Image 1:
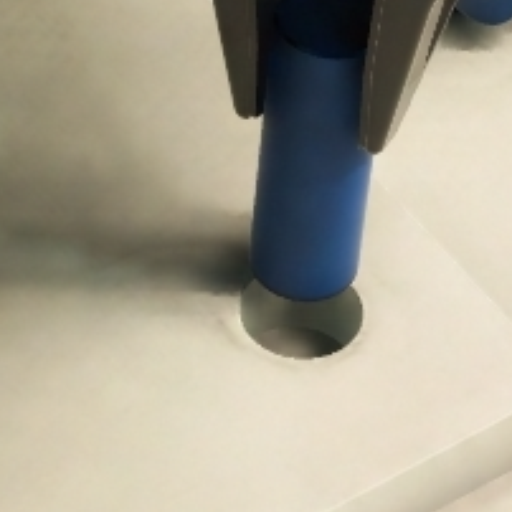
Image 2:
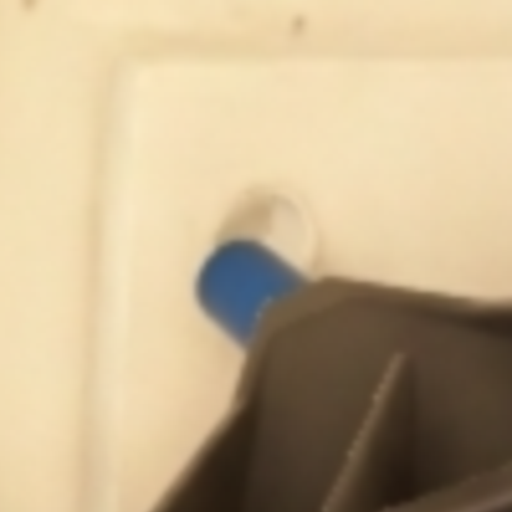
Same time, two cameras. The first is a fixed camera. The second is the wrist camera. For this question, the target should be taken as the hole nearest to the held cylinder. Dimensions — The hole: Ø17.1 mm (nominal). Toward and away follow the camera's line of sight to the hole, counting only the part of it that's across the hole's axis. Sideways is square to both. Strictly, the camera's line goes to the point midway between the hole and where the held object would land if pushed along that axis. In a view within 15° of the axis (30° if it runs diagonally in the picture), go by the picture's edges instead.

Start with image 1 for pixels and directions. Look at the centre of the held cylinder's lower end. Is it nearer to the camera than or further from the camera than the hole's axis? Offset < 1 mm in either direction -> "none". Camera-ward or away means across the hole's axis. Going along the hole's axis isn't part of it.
further
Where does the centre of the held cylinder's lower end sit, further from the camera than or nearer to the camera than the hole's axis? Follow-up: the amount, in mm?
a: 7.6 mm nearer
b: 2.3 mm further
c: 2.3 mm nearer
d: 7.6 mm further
d
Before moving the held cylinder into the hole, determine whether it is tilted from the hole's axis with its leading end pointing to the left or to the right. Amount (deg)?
1° left
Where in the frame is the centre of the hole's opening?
[301, 310]
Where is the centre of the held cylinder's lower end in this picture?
[303, 262]
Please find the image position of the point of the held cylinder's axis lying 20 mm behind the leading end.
[314, 165]
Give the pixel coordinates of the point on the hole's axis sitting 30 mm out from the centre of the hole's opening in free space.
[313, 165]
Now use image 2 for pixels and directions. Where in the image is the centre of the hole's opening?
[262, 243]
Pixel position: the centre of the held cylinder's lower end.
[238, 282]
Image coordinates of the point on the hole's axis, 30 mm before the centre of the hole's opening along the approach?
[344, 303]
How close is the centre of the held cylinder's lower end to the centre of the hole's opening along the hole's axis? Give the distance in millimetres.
1.6 mm
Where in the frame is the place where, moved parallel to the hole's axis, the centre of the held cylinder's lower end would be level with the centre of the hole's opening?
[234, 279]
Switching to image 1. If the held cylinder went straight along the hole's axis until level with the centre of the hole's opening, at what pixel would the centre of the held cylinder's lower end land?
[302, 269]
